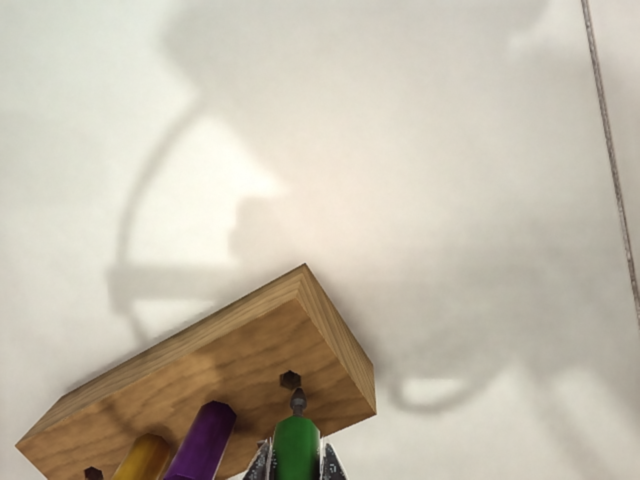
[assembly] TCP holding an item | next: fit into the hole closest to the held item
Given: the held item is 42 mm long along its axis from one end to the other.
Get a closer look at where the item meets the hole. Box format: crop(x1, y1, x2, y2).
crop(240, 340, 380, 480)
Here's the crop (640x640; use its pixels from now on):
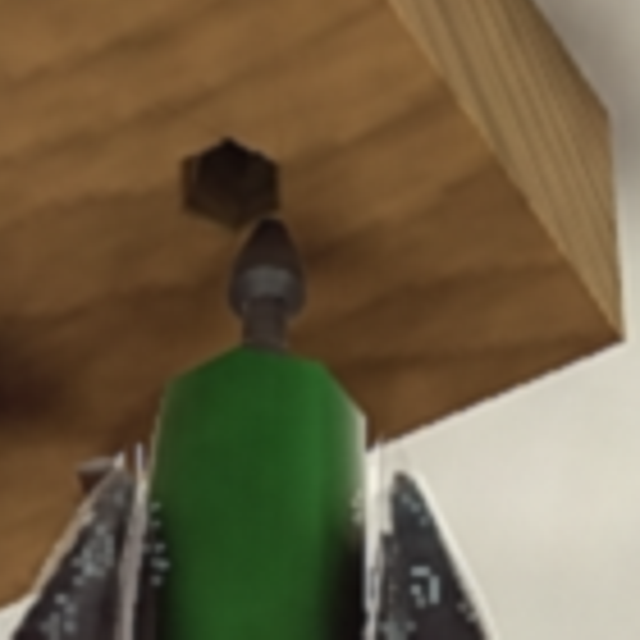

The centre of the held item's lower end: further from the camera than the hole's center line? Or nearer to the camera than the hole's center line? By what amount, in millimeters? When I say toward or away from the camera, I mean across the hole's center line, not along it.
further, 1.2 mm

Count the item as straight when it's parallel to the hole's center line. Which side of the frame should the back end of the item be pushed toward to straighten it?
Left

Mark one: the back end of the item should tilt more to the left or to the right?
left

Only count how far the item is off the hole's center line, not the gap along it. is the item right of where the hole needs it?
yes

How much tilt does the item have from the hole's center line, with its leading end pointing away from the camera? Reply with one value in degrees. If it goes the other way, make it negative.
-1

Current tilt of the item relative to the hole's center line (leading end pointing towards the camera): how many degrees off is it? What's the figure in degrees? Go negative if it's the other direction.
1
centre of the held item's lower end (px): (271, 226)
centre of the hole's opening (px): (230, 188)
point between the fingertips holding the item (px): (250, 597)
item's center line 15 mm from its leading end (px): (259, 413)
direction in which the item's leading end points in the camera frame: [0.00, -0.36, 0.93]
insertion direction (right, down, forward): [0.07, -0.33, 0.94]
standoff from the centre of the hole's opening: 1.2 mm
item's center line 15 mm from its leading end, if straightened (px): (238, 406)
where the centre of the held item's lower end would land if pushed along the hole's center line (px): (273, 213)
